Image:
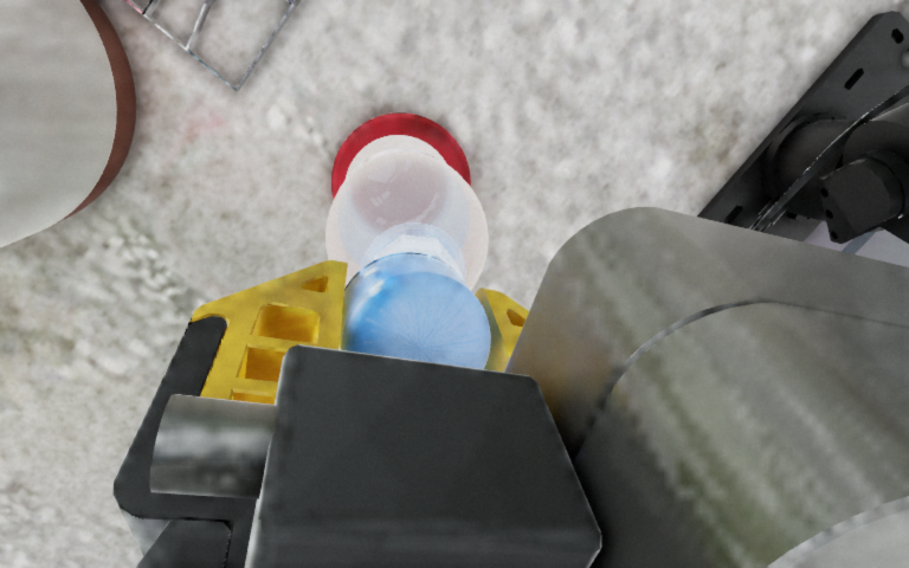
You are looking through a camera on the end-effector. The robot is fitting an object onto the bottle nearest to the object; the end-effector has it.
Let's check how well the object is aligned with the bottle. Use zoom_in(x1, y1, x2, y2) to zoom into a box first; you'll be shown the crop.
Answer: zoom_in(290, 180, 520, 410)
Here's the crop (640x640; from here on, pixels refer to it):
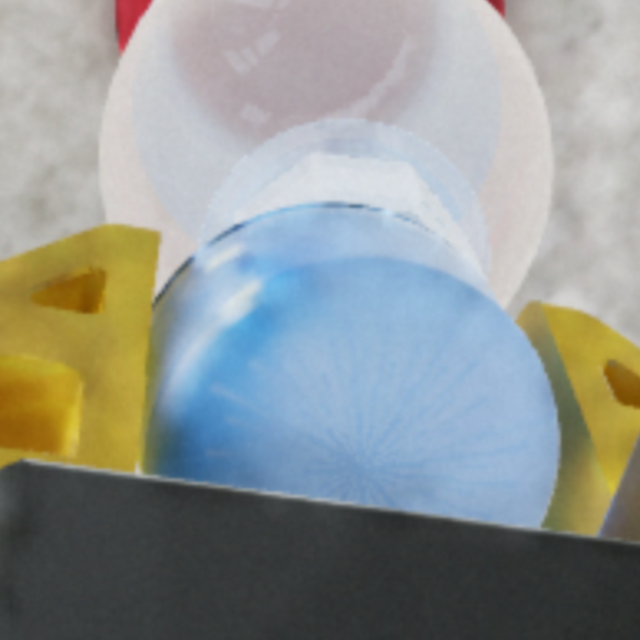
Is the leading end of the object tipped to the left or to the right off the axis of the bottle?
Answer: left
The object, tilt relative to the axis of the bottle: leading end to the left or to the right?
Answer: left
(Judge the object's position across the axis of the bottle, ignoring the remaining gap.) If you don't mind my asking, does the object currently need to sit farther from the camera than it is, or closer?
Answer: farther
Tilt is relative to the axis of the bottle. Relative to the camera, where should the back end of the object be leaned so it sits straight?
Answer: Away from the camera
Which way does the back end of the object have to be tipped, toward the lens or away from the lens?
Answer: Away from the lens
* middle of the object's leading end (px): (322, 388)
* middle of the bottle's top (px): (353, 317)
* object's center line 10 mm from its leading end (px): (341, 427)
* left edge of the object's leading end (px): (128, 422)
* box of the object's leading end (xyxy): [127, 199, 509, 565]
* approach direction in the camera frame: [-0.11, -0.30, 0.95]
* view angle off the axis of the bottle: 19°
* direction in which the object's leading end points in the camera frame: [-0.22, -0.25, 0.94]
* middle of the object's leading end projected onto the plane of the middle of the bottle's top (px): (314, 302)
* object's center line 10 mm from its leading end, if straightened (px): (327, 433)
